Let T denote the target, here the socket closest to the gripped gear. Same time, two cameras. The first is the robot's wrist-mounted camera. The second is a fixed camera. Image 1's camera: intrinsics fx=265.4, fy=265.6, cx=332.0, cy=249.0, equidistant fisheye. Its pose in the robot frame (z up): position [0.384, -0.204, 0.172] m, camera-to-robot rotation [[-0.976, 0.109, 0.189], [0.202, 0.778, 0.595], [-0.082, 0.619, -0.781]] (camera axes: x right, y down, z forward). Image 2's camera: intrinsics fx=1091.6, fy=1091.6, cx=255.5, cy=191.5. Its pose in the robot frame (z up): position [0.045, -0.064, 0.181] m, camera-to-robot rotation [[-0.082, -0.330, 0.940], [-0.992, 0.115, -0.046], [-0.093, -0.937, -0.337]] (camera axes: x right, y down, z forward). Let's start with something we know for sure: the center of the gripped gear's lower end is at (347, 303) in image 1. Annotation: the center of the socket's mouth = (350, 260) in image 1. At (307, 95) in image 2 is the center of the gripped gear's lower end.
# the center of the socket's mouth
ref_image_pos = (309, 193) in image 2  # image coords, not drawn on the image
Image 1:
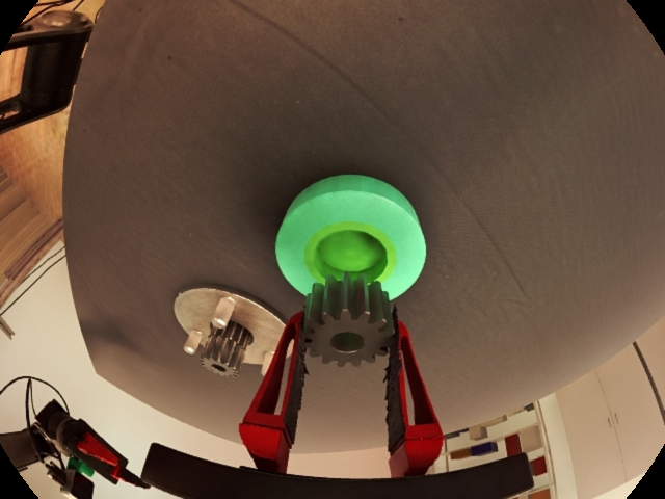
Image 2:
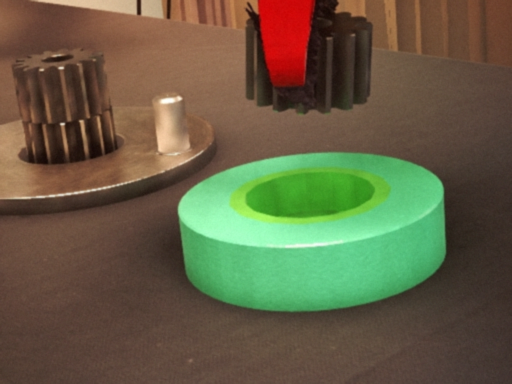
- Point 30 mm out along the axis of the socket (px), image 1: (348, 297)
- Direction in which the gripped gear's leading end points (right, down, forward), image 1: [0.05, -0.54, 0.84]
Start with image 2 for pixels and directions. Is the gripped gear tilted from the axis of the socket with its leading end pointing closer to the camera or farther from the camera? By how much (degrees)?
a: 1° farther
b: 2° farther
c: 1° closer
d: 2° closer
b
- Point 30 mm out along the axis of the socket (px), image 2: (302, 111)
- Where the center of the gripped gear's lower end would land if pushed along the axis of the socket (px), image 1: (350, 258)
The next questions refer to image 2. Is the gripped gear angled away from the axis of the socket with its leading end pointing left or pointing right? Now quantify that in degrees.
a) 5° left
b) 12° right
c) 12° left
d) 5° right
a
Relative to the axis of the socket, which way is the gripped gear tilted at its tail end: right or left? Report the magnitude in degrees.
Right, 5°
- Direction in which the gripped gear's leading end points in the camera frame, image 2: [0.00, 0.93, 0.38]
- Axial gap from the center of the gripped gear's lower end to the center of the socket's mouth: 36 mm
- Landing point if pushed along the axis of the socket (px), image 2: (315, 193)
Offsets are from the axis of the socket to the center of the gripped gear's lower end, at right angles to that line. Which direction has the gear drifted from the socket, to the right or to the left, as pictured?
It has drifted to the right.
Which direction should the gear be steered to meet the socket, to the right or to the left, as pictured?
It should be steered to the left.
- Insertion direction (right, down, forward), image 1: [0.08, -0.62, 0.78]
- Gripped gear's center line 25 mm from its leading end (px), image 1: (347, 342)
